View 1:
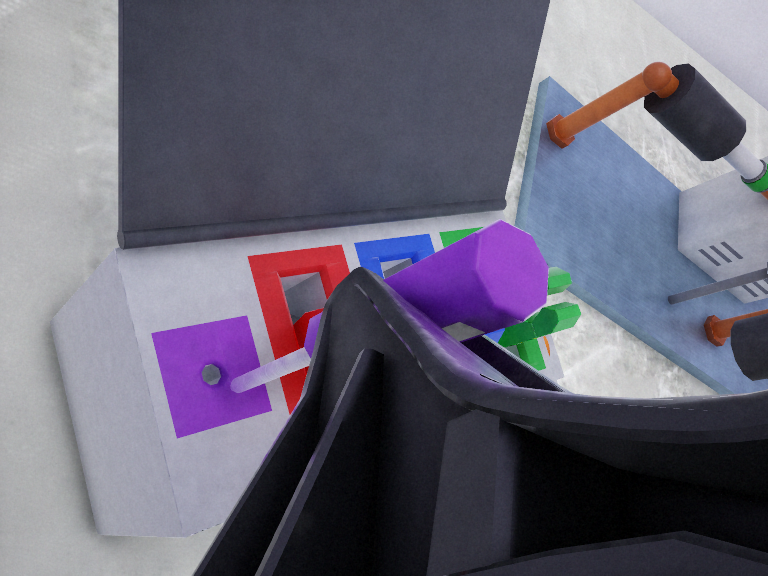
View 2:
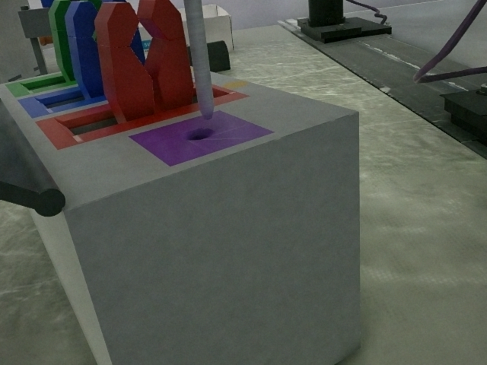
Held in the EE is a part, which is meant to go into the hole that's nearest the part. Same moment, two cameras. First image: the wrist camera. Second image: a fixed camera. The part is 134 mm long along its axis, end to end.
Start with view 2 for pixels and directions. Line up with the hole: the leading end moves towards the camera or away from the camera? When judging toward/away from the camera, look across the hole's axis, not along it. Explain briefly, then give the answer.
View 2: leading end at [208, 118], hole at [198, 134]
View 1: leading end at [233, 387], hole at [213, 373]
Let g be the gap along the axis, d the offset away from view 2's camera, and s the offset to the right in view 2
s ≈ 3.7 mm
In view 2 it looks 4.5 mm out along the axis: 0.95 g + 0.32 d = 4.5
In view 1 it looks 4.0 mm out along the axis: 0.41 g + 0.75 d - 0.52 s = 4.0
Solving: g = 2.5 mm, d = 6.5 mm
Answer: towards
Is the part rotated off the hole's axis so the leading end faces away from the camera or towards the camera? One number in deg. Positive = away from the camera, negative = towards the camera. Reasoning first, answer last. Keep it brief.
If it were straight, the part would be seen about 73° from end-on
It's seen about 70° from end-on
Its tail end leans 73 - 70 = 3° towards the camera, so its leading end points away from the camera
Answer: 3
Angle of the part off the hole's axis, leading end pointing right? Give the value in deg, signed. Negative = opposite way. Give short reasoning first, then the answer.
Leading end at [208, 118]
30 mm back along its center line: [195, 21]
If it were straight, that would be at [193, 20]
The difference has a component of 1.9 px right
At about 3.45 px/mm, that's 1.9 / 3.45 = 0.6 mm
Its tail end leans asin(0.6 / 30) = 1° that way, so its leading end points left
Answer: -1
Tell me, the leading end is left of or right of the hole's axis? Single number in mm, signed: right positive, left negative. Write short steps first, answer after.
Leading end at [208, 118], hole at [198, 134]
Gap along the axis ≈ 2.5 mm
Pushed straight in, it lands at [209, 126]
Its miss has a component of 11.8 px right
Scale that way ≈ 3.18 px/mm
Offset = 11.8 / 3.18 = 3.7 mm
Answer: 3.7
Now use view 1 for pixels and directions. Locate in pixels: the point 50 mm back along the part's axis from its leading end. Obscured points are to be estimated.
[300, 359]
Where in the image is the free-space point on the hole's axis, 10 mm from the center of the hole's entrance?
[226, 367]
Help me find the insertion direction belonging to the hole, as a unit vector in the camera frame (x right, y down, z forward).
[-0.58, 0.27, 0.77]
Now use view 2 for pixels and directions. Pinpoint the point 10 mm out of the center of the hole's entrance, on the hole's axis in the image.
[193, 103]
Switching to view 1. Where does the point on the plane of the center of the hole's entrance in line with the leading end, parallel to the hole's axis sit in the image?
[230, 388]
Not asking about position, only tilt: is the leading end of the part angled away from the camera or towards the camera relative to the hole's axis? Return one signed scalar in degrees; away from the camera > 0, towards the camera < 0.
3
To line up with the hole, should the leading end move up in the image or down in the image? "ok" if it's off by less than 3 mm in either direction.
up
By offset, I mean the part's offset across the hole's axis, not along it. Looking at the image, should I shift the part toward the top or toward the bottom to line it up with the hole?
Shift it toward the top of the image.
